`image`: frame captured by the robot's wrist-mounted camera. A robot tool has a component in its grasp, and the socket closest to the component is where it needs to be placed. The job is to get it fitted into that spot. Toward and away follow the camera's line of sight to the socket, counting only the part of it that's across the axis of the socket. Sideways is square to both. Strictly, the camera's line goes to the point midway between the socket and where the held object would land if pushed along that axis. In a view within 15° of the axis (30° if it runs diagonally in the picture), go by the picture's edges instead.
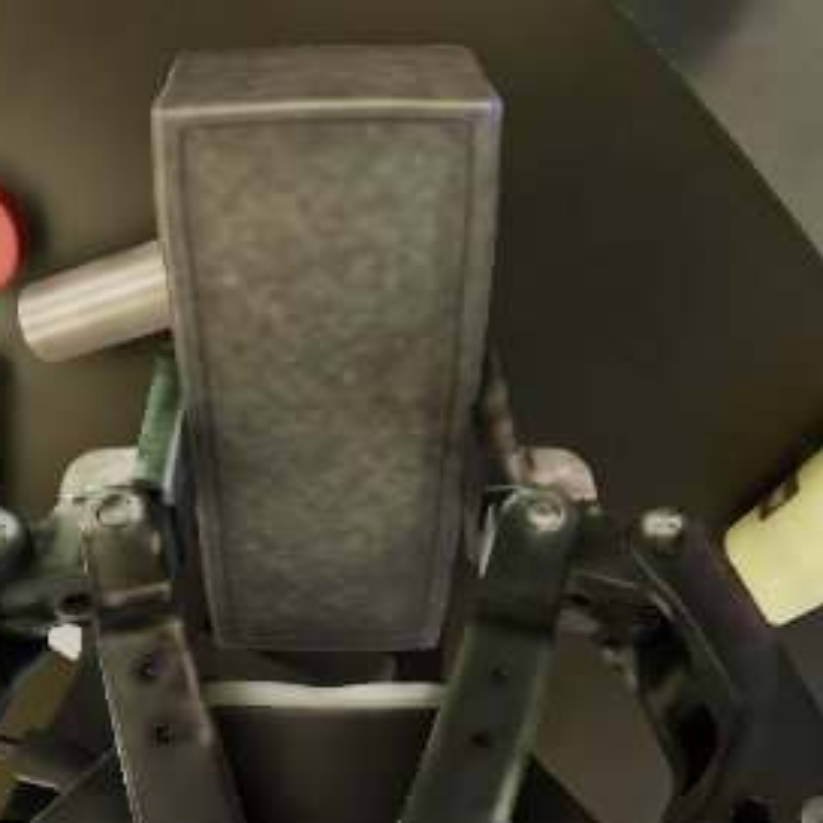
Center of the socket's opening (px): (299, 662)
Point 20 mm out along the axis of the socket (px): (332, 615)
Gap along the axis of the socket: 22.9 mm
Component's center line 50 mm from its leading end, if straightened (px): (427, 450)
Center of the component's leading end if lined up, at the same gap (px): (338, 607)
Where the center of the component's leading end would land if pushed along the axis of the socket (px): (287, 659)
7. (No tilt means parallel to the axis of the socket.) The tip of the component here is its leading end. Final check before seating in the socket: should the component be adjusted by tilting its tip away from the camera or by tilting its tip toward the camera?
It should be adjusted by tilting its tip 16° toward the camera.
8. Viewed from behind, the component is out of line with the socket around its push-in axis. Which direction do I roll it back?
Clockwise
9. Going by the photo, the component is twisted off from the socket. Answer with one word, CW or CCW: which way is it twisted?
CCW
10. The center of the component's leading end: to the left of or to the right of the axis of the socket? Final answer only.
Left
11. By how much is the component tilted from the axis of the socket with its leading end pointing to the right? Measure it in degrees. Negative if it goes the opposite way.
+20
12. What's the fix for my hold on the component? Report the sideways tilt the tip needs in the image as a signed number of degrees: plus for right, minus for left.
-20°
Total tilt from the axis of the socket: 25 deg
